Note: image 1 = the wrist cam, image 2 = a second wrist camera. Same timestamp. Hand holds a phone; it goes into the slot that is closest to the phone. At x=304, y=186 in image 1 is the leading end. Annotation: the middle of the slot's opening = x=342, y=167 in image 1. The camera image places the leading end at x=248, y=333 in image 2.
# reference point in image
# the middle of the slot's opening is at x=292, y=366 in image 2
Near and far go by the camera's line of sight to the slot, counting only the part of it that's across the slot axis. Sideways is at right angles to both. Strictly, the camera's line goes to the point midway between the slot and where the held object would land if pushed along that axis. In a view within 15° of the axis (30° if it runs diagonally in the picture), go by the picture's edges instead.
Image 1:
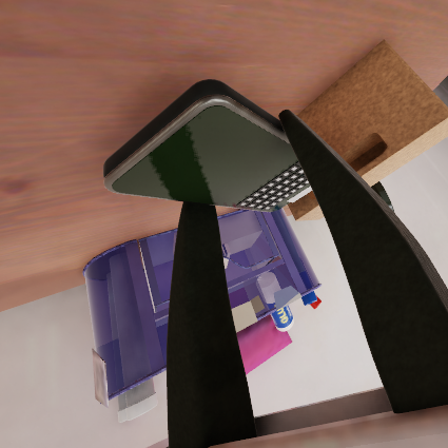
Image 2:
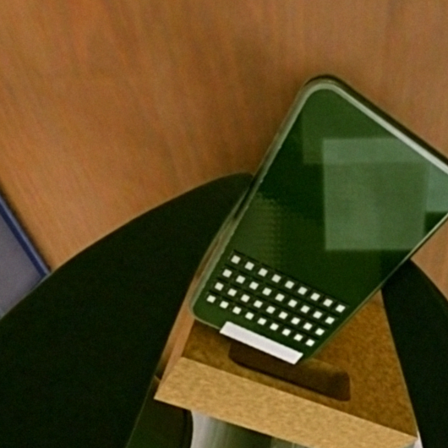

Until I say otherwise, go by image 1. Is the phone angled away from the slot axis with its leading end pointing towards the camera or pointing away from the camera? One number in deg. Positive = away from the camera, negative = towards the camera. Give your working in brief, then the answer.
If it were straight, the phone would be seen about 29° from end-on
It's seen about 33° from end-on
Its back end leans 33 - 29 = 4° away from the camera, so its leading end points towards the camera
Answer: -4
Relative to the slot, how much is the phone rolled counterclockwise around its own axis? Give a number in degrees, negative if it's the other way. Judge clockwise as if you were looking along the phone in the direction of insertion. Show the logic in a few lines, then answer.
Across its leading end, its midline runs from x=277, y=204 to x=334, y=166
Matched to the slot, that would run from x=277, y=205 to x=333, y=164
So it's rolled about 3° clockwise
Answer: -3
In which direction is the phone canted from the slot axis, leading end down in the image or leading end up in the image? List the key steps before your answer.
Leading end at x=304, y=186
50 mm back along its center line: x=251, y=170
If it were straight, that would be at x=255, y=178
The difference has a component of 7.1 px up in the image
At about 2.05 px/mm, that's 7.1 / 2.05 = 3.5 mm
Its back end leans asin(3.5 / 50) = 4° that way, so its leading end points down in the image
Answer: down
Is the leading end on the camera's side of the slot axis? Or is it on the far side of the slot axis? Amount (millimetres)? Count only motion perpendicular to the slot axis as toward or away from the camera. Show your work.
Image 1: leading end at x=304, y=186, slot at x=342, y=167
Image 2: leading end at x=248, y=333, slot at x=292, y=366
Let g be the gap along the axis, d the offset away from image 1's camera, and s the offset downward in image 1
s ≈ 17.2 mm
In image 1 it looks 18.1 mm out along the axis: 0.37 g + 0.92 d - 0.12 s = 18.1
In image 2 it looks -5.7 mm out along the axis: 0.6 g + 0.14 d - 0.79 s = -5.7
Solving: g = 8.9 mm, d = 18.4 mm
Answer: 18.4 mm to the far side
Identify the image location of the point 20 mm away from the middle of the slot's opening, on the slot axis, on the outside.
x=330, y=163
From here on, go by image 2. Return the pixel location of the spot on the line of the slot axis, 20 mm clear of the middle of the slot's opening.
x=315, y=344
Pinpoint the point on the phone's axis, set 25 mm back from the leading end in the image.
x=275, y=293
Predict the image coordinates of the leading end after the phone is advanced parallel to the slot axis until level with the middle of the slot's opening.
x=240, y=343
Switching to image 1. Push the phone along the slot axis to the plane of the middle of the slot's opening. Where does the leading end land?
x=310, y=187
